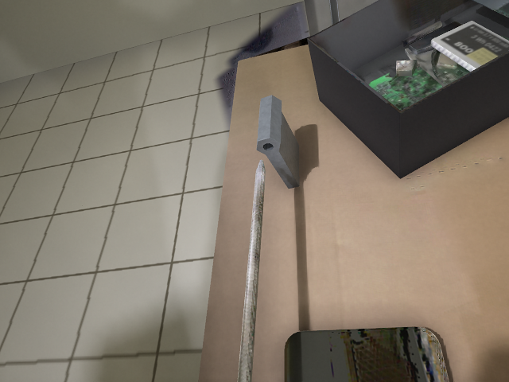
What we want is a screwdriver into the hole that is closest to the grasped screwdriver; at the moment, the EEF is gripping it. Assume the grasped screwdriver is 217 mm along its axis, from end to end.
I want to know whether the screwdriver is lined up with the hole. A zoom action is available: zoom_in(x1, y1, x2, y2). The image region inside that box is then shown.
zoom_in(210, 110, 310, 210)
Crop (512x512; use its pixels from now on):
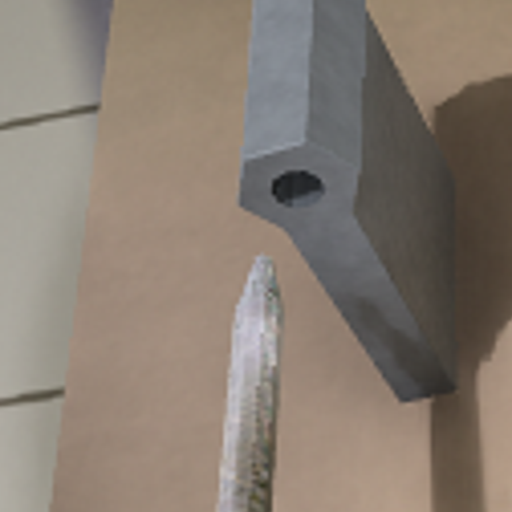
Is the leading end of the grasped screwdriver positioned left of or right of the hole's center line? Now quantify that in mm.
3 mm left
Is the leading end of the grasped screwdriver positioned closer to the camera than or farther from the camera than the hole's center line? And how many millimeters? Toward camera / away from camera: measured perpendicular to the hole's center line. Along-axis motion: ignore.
4 mm farther
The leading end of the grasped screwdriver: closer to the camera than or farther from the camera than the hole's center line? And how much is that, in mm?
4 mm farther
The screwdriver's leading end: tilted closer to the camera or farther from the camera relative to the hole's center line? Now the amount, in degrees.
3.0 deg farther
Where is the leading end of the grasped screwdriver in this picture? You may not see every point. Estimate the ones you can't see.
(263, 260)
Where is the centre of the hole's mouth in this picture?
(298, 189)
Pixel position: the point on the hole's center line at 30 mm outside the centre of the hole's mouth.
(286, 399)
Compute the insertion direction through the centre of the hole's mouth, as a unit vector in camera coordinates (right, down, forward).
[0.06, -0.80, 0.60]
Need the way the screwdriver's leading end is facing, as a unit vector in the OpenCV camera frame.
[0.06, -0.77, 0.64]
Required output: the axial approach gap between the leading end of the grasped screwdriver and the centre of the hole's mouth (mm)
7
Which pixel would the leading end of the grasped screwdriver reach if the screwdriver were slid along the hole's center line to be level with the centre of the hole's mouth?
(266, 212)
